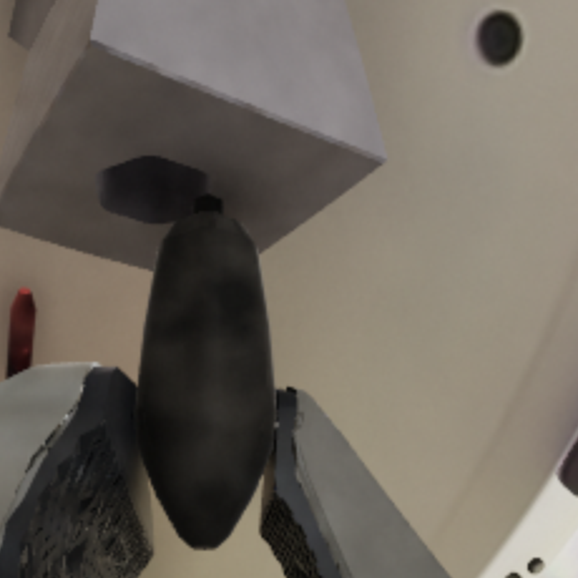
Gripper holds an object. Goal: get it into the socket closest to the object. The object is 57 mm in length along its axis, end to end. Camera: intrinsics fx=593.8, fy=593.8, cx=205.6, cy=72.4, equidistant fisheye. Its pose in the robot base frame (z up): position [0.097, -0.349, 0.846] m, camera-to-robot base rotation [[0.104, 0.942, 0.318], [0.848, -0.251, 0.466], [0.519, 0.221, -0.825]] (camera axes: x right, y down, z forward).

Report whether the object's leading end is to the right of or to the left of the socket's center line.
right

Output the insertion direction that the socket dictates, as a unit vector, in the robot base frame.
[-0.45, 0.50, -0.74]

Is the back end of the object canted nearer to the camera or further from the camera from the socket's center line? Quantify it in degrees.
10° nearer

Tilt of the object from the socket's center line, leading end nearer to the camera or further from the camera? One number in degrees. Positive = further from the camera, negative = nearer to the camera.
10

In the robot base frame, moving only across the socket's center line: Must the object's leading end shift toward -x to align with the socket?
yes

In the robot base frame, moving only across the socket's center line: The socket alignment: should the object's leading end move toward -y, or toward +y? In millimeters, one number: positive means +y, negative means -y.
-8.3

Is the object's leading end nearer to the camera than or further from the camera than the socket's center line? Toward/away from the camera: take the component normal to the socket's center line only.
further

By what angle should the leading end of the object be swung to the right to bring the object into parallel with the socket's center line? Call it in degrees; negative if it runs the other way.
-2

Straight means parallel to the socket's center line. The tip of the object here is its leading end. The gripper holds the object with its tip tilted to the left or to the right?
The tip is tilted to the right.

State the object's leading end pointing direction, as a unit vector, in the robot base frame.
[-0.28, 0.54, -0.80]

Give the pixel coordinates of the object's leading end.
(208, 205)

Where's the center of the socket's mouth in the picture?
(153, 193)

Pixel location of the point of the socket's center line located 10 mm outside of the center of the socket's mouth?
(151, 244)

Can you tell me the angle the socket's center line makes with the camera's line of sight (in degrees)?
57

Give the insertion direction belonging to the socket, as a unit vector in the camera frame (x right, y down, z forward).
[-0.01, -0.71, 0.70]

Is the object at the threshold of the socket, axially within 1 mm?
yes

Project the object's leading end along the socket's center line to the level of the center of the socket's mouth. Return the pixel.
(208, 200)

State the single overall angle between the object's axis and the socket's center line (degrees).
10
